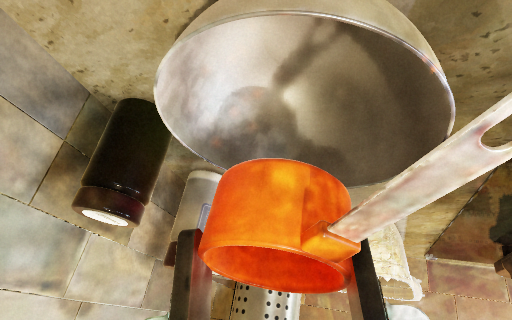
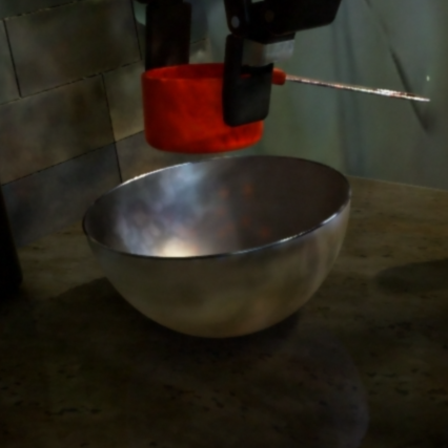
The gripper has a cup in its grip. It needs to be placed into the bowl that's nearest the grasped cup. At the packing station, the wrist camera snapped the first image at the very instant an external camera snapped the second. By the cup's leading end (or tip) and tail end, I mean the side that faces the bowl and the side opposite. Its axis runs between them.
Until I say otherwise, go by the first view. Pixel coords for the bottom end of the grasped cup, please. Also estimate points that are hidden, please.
(283, 192)

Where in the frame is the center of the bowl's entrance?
(291, 134)

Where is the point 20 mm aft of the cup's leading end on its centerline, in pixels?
(276, 239)

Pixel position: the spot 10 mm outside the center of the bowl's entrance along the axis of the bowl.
(288, 154)

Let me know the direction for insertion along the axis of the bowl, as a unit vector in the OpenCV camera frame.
[0.17, -0.88, 0.45]

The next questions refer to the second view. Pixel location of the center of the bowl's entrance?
(212, 198)

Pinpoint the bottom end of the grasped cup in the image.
(203, 142)

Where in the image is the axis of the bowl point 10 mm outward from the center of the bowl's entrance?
(209, 178)

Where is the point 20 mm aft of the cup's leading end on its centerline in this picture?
(202, 97)

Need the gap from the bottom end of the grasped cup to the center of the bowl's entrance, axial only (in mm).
27.4

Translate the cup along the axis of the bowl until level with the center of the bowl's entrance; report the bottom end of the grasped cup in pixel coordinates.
(212, 198)

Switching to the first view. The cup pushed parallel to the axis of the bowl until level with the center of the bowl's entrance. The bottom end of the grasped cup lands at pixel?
(291, 134)

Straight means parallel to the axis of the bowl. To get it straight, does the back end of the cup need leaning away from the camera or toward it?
Away from the camera
